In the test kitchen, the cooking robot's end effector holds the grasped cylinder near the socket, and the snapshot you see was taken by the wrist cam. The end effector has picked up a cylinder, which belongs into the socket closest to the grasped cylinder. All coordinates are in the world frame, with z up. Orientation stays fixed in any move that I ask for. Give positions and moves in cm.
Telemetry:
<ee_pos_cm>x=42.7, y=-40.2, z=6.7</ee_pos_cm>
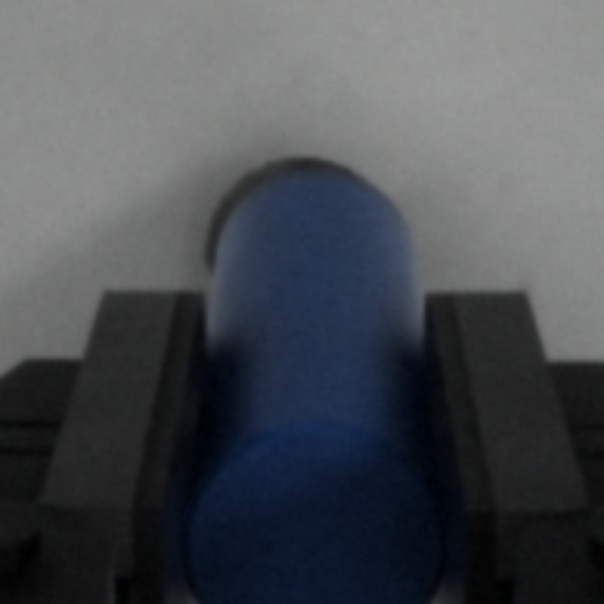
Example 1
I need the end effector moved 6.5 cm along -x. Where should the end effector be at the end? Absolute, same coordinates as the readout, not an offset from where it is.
x=36.2, y=-40.2, z=6.7
